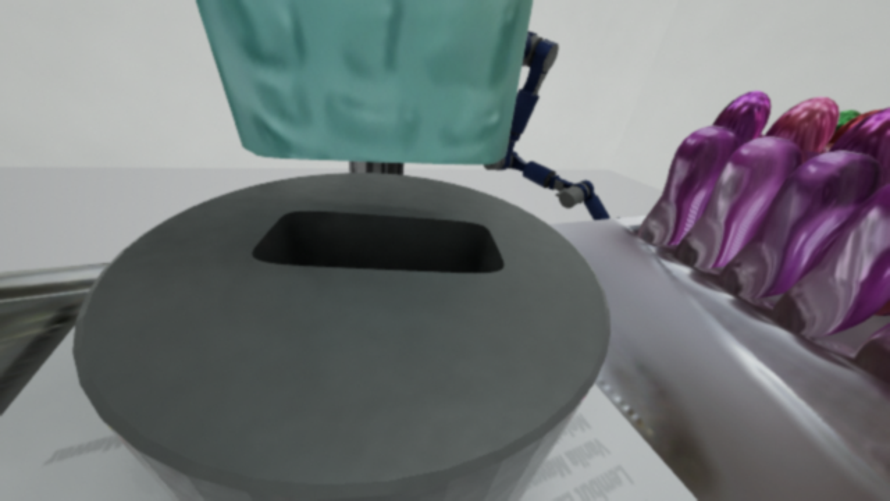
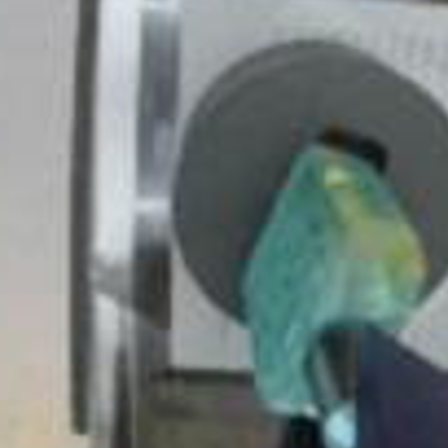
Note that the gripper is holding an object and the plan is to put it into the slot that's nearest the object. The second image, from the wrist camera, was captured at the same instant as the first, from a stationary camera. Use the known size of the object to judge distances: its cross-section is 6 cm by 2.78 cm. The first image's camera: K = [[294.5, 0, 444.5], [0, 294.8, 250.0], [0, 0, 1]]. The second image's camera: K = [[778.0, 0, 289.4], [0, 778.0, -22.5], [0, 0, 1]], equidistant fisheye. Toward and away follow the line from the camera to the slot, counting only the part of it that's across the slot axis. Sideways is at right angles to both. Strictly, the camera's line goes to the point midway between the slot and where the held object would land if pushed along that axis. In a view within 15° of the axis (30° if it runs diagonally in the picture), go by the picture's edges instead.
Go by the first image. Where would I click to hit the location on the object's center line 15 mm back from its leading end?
[380, 80]

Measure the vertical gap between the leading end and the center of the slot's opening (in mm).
22

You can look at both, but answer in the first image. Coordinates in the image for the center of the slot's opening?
[388, 238]

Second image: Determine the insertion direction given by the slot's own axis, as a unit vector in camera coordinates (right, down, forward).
[-0.10, -0.04, 0.99]

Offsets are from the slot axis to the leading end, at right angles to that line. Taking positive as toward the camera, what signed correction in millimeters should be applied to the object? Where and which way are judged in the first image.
+10 mm

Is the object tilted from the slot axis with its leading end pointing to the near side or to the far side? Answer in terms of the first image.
far side

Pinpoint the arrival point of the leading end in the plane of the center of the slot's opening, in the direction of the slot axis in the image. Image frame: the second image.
[300, 207]

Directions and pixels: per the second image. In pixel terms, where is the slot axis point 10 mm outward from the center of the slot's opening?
[331, 219]

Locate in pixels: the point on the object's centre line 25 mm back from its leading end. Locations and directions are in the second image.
[318, 262]

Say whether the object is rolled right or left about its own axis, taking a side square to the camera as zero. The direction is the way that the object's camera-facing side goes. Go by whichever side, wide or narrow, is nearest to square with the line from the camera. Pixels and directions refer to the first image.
left

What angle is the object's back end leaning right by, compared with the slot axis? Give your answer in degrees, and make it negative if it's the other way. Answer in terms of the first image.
-4

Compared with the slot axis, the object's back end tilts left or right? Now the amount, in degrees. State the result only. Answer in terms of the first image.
4 degrees left

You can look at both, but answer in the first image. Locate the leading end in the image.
[384, 146]

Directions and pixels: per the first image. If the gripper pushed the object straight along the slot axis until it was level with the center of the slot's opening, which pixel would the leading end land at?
[383, 222]

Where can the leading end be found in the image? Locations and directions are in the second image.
[307, 228]

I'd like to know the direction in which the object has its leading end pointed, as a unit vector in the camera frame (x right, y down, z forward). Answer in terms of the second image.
[-0.11, -0.12, 0.99]

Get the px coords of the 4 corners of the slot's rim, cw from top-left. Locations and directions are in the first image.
[288, 208], [486, 222], [510, 275], [240, 263]

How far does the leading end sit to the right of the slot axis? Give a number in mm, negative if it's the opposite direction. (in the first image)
-2

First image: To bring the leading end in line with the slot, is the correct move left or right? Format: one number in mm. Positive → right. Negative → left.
2

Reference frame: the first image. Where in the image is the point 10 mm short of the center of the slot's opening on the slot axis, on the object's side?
[389, 204]

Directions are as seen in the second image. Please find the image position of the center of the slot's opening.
[327, 210]

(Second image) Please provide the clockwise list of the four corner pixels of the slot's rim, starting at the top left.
[323, 122], [394, 148], [330, 291], [260, 269]

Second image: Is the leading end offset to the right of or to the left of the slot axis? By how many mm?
9 mm left

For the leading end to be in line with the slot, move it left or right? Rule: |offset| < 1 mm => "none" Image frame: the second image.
right

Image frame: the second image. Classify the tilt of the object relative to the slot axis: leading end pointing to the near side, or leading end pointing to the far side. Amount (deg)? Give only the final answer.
4 degrees to the near side
